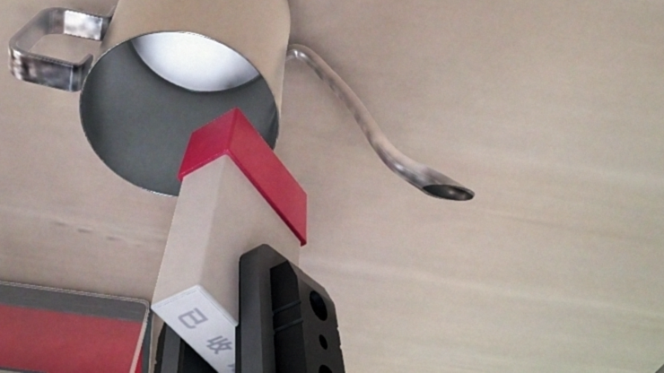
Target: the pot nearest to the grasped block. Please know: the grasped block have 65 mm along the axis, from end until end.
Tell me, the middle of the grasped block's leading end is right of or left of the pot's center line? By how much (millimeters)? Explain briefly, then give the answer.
Leading end at (250, 164), pot at (179, 122)
Gap along the axis ≈ 8.3 mm
Pushed straight in, it lands at (251, 148)
Its miss has a component of 75.5 px right
Scale that way ≈ 3.14 px/mm
Offset = 75.5 / 3.14 = 24.0 mm
Answer: 24.0 mm right
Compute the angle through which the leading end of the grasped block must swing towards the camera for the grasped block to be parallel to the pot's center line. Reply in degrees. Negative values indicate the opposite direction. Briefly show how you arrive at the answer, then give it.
If it were straight, the grasped block would be seen about 39° from end-on
It's seen about 36° from end-on
Its back end leans 39 - 36 = 3° closer to the camera, so its leading end points farther from the camera
Answer: +3
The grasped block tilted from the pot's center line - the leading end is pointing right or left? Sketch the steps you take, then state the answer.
Leading end at (250, 164)
50 mm back along its center line: (231, 289)
If it were straight, that would be at (242, 297)
The difference has a component of 12.9 px left
At about 4.27 px/mm, that's 12.9 / 4.27 = 3.0 mm
Its back end leans asin(3.0 / 50) = 3° that way, so its leading end points right
Answer: right
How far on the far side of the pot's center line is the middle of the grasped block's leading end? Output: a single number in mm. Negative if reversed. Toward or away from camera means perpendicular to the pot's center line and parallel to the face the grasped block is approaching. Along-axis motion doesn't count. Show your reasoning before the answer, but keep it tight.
Leading end at (250, 164), pot at (179, 122)
Gap along the axis ≈ 8.3 mm
Pushed straight in, it lands at (251, 148)
Its miss has a component of 15.0 px farther from the camera
Scale that way ≈ 2.54 px/mm
Offset = 15.0 / 2.54 = 5.9 mm
Answer: +5.9
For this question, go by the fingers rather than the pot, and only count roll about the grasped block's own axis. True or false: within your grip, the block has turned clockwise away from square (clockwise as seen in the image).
True
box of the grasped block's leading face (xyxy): [190, 105, 308, 216]
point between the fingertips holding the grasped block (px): (242, 308)
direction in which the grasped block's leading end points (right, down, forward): [0.11, -0.51, 0.86]
